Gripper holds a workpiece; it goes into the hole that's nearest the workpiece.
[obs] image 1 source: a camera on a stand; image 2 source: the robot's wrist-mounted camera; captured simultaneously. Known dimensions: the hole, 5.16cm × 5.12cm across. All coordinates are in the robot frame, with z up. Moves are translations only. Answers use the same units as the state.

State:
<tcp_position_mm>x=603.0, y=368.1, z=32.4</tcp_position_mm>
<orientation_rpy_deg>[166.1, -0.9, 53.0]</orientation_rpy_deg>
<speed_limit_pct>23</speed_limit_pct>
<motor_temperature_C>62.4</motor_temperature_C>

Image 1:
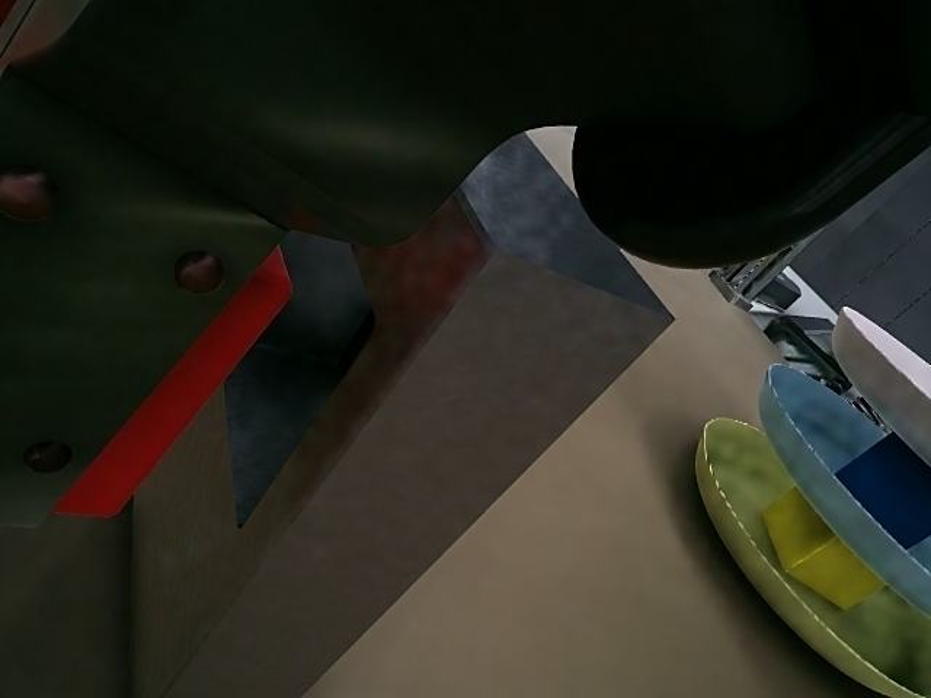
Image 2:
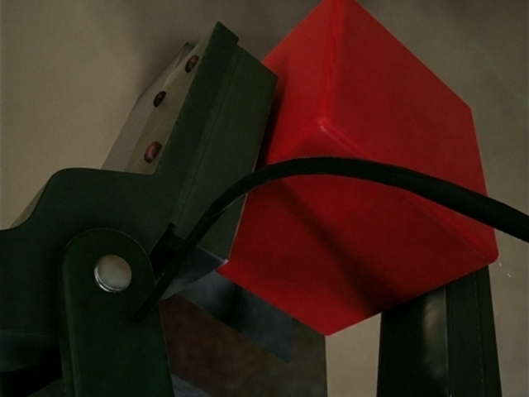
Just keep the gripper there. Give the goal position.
x=603.0, y=368.1, z=32.4
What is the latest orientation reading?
[166.1, -0.9, 53.0]
